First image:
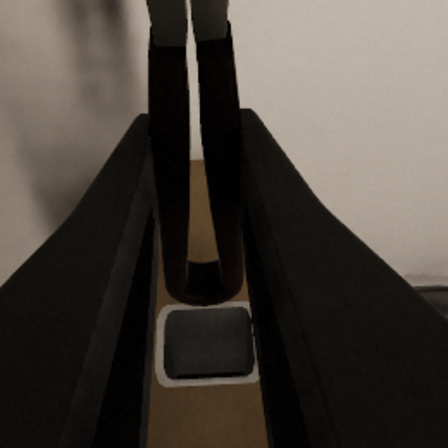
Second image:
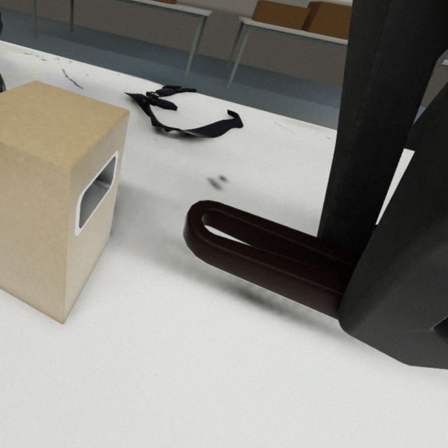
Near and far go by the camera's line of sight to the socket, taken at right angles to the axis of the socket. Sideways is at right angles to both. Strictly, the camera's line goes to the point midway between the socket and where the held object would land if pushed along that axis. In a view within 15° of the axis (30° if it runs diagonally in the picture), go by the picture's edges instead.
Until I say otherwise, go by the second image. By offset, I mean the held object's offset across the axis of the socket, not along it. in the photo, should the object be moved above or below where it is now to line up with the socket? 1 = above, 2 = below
2
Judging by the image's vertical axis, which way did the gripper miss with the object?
Up
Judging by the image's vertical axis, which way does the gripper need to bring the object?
Down
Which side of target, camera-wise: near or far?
Near.
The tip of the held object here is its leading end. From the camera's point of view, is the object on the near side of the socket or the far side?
The near side.
